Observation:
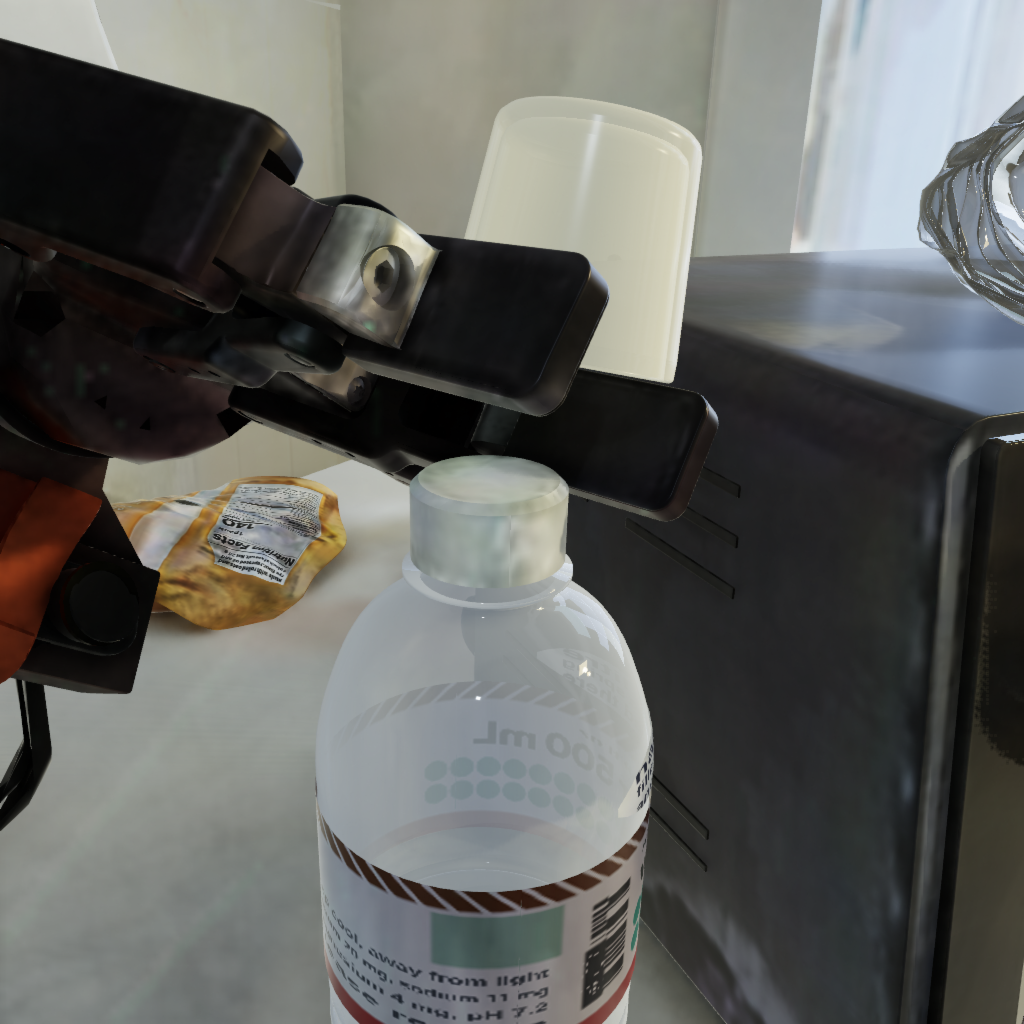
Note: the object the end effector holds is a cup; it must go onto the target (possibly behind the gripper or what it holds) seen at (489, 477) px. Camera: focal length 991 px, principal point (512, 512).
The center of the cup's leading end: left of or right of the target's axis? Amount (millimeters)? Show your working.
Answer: Bottom at (555, 362), target at (489, 477)
Gap along the axis ≈ 19.1 mm
Pushed straight on, it lands at (550, 471)
Its miss has a component of 61.2 px right
Scale that way ≈ 5.83 px/mm
Offset = 61.2 / 5.83 = 10.5 mm
Answer: right, 10.5 mm
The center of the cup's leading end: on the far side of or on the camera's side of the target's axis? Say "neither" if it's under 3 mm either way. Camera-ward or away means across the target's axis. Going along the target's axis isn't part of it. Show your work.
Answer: Bottom at (555, 362), target at (489, 477)
Gap along the axis ≈ 19.1 mm
Pushed straight on, it lands at (550, 471)
Its miss has a component of 8.7 px away from the camera
Scale that way ≈ 1.94 px/mm
Offset = 8.7 / 1.94 = 4.5 mm
Answer: far side
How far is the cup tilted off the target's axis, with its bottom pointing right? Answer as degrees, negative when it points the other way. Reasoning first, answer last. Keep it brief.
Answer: Bottom at (555, 362)
30 mm back along its center line: (590, 177)
If it were straight, that would be at (564, 172)
The difference has a component of 28.2 px right
At about 6.31 px/mm, that's 28.2 / 6.31 = 4.5 mm
Its upper end leans asin(4.5 / 30) = 9° that way, so its bottom points left
Answer: -9
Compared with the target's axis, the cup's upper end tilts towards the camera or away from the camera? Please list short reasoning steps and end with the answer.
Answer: If it were straight, the cup would be seen about 77° from end-on
It's seen about 90° from end-on
Its upper end leans 90 - 77 = 13° away from the camera, so its bottom points towards the camera
Answer: away
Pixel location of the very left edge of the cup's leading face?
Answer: (439, 340)
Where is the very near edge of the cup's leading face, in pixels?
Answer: (564, 364)
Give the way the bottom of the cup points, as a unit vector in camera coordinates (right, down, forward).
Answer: [-0.18, 0.97, 0.16]
